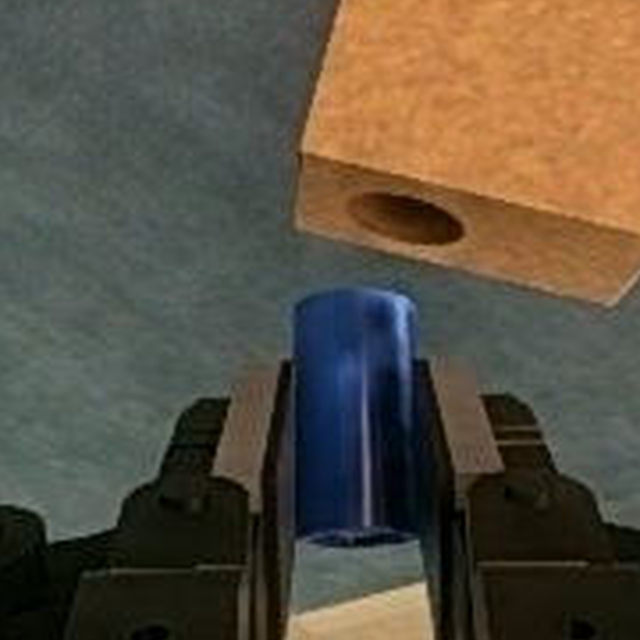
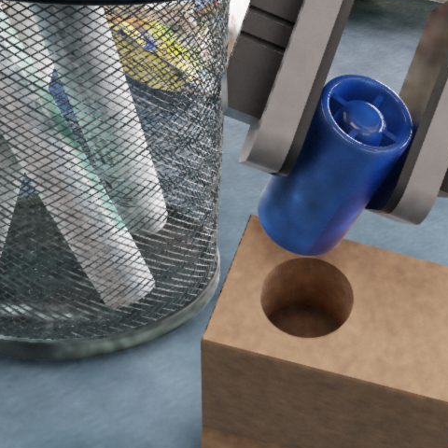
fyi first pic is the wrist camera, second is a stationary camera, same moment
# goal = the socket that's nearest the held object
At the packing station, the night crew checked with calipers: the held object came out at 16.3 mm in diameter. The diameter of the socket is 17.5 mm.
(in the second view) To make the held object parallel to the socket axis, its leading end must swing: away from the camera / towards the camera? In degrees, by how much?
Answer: Towards, 1°

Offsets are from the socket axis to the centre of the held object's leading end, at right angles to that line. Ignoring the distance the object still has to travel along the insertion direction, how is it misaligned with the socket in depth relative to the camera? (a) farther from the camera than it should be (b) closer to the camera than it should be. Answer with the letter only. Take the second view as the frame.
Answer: a

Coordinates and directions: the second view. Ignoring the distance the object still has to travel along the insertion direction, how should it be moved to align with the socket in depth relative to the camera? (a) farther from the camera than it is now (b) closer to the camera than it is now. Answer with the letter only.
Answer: b

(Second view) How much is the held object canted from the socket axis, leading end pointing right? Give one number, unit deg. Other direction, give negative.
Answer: -15

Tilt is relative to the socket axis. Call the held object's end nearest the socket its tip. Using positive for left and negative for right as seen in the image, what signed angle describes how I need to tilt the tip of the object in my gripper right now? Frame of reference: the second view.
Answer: -15°
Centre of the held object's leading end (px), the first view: [352, 307]
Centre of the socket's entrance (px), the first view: [403, 220]
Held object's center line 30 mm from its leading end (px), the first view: [358, 538]
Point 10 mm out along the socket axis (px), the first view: [388, 285]
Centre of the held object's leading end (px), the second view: [301, 216]
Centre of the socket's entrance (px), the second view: [307, 296]
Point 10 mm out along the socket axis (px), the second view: [312, 267]
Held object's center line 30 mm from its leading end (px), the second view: [367, 113]
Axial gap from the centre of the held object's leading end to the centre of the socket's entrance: 16.2 mm
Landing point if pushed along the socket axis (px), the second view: [294, 266]
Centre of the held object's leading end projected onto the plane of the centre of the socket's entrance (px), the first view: [379, 198]
